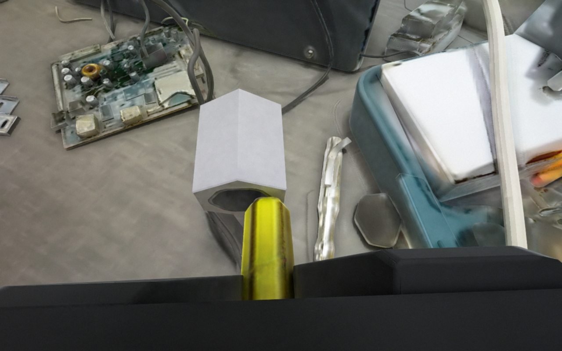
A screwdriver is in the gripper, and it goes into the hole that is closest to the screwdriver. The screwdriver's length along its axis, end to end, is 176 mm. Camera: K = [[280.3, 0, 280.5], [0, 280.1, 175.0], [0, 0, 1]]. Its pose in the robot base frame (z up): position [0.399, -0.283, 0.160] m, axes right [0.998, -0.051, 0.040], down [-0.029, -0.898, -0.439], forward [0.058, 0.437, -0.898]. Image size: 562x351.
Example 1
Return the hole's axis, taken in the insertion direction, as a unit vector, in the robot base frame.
[0.00, 1.00, 0.00]
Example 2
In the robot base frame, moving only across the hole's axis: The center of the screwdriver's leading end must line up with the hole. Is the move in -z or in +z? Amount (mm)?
0 mm
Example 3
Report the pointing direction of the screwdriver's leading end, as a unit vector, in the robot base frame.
[0.00, 0.97, -0.24]
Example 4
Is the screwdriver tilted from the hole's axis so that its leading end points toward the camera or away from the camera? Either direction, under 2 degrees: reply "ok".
Away
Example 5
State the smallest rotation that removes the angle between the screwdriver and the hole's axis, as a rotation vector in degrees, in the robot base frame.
[14, 0, 0]
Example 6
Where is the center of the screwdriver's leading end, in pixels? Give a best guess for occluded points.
[266, 202]
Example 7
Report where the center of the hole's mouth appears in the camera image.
[242, 201]
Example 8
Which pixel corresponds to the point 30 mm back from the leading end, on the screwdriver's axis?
[268, 268]
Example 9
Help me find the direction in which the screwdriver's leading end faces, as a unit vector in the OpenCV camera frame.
[-0.06, -0.77, 0.64]
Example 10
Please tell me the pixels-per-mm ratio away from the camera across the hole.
0.8
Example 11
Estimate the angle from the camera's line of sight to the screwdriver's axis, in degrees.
55 degrees
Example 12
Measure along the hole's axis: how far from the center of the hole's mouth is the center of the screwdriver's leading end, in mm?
1 mm
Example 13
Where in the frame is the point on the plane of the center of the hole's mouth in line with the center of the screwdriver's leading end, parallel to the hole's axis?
[266, 200]
